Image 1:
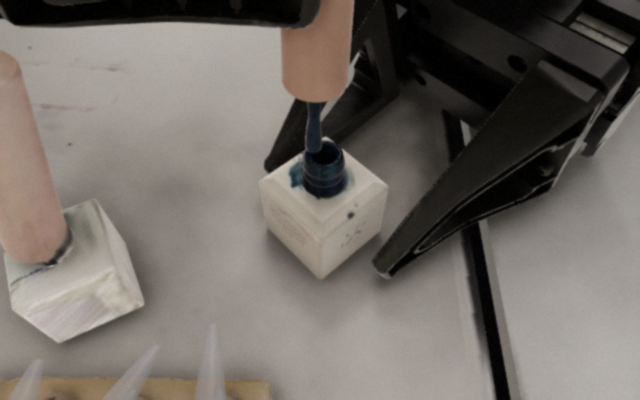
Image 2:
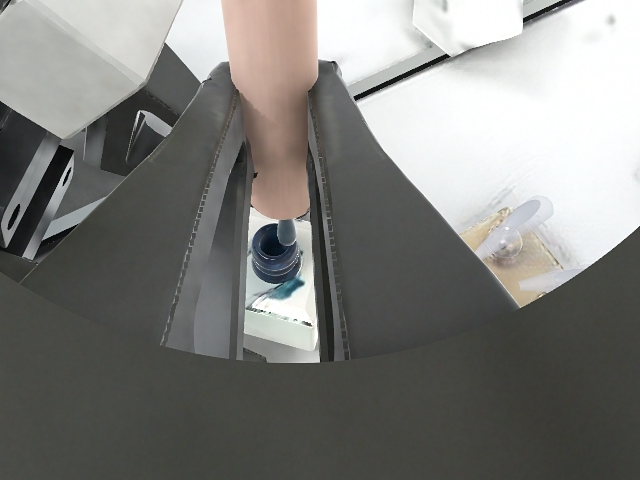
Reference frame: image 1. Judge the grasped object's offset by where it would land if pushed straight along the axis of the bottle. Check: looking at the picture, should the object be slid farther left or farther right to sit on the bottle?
Farther right
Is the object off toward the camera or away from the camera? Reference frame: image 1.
toward the camera
